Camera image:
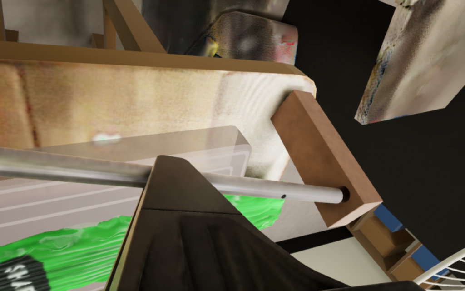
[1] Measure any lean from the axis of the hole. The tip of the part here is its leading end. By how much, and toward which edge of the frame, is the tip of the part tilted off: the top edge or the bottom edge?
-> 7° toward the bottom edge

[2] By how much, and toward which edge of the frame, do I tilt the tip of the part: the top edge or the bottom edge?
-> 7° toward the top edge

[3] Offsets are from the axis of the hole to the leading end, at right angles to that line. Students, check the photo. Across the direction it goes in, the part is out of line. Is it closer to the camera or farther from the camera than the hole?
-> Closer
